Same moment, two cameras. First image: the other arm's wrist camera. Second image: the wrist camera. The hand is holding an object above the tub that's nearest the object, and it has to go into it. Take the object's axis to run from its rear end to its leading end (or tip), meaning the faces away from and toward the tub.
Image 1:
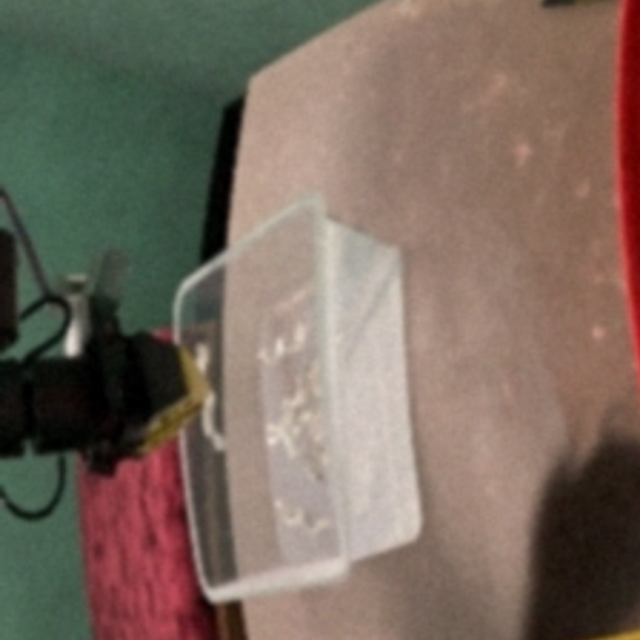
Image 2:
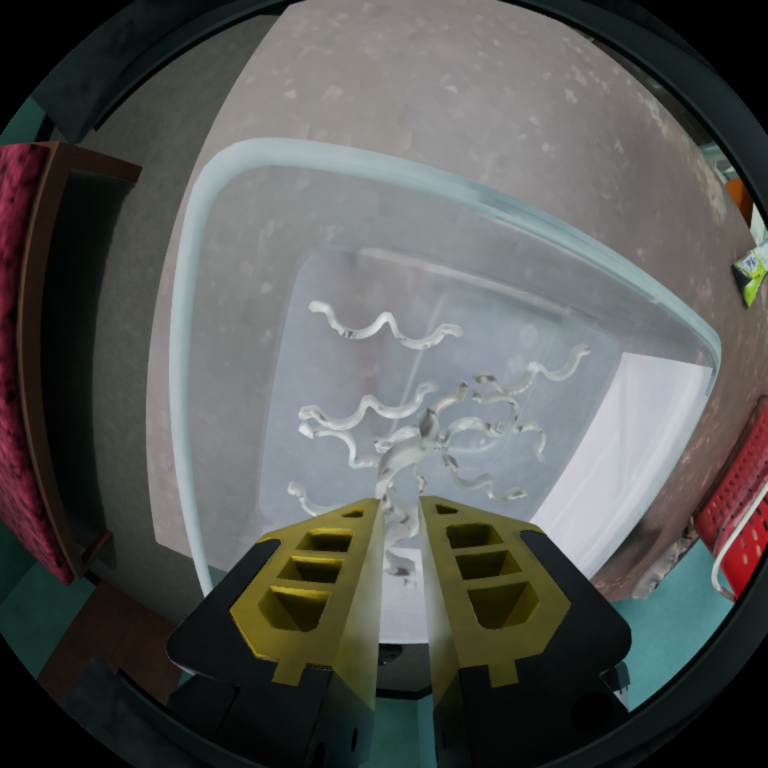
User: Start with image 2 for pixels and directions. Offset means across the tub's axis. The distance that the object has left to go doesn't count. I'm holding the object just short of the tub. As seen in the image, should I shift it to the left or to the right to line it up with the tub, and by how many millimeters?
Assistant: To the right, 23 mm
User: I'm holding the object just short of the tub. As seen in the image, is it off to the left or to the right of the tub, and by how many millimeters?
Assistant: To the left, 23 mm
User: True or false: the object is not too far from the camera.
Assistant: True
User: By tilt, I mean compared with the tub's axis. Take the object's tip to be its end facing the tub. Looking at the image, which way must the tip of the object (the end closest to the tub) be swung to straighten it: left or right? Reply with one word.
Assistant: left
